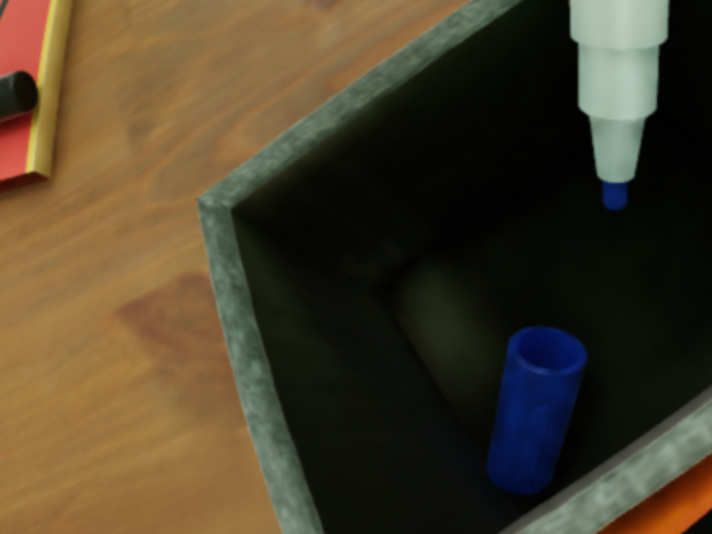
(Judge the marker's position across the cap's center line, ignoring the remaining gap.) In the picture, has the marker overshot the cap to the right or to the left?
It has overshot to the right.
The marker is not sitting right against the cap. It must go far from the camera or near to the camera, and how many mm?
Far from the camera, by 2.2 mm.
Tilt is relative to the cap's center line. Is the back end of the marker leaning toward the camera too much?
Yes
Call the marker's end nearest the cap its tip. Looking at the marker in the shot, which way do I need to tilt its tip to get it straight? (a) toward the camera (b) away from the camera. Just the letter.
a
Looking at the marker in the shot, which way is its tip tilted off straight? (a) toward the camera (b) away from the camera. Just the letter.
b
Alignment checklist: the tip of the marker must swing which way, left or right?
left
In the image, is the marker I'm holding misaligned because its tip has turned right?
Yes
